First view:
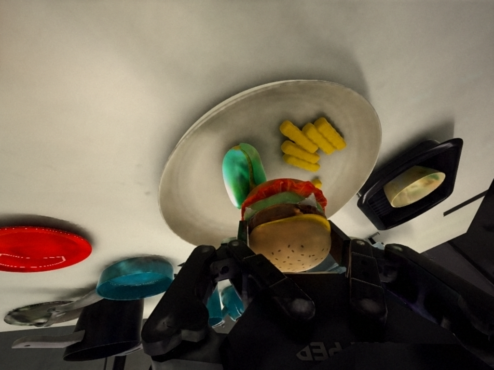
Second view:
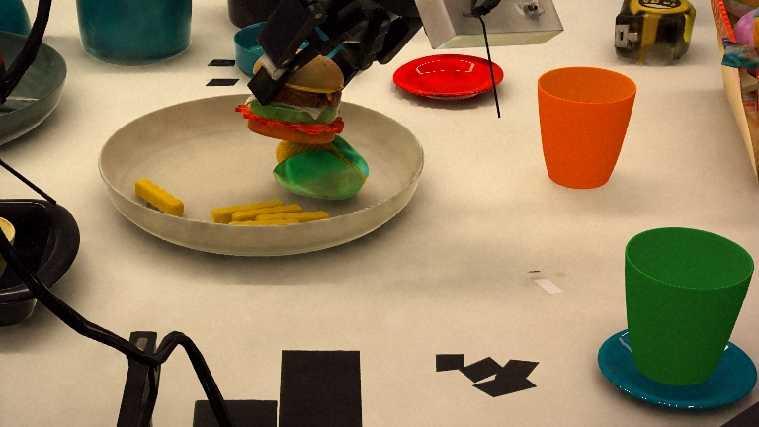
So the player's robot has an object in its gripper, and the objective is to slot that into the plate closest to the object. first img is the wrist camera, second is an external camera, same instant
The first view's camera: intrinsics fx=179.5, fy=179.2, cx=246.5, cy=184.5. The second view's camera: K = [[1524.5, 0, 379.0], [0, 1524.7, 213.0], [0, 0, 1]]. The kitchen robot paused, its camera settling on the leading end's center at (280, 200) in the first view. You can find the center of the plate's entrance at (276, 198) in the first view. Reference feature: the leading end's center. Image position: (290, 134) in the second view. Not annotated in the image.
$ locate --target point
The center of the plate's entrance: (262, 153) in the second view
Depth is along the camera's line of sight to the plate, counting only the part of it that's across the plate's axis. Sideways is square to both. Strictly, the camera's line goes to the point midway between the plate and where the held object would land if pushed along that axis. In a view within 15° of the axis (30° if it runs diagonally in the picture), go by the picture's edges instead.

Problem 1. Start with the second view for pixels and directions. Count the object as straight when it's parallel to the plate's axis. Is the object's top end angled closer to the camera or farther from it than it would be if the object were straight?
It's angled farther from the camera.

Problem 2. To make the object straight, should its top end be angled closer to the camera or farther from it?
It should be angled closer to the camera.

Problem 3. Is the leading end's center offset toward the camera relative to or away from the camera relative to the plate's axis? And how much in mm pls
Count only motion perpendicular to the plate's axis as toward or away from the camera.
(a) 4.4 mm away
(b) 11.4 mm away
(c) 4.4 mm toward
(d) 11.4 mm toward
d

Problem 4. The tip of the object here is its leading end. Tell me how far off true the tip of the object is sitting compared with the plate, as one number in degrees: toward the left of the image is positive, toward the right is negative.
8°

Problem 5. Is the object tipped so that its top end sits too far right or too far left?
right
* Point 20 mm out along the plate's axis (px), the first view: (282, 212)
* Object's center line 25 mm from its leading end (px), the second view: (295, 101)
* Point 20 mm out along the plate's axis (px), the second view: (262, 129)
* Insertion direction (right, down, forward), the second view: [-0.02, 0.90, 0.44]
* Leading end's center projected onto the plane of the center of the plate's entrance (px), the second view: (291, 159)
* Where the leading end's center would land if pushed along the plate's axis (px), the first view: (272, 186)

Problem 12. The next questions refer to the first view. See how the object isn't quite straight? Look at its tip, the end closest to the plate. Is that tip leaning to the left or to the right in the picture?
Right
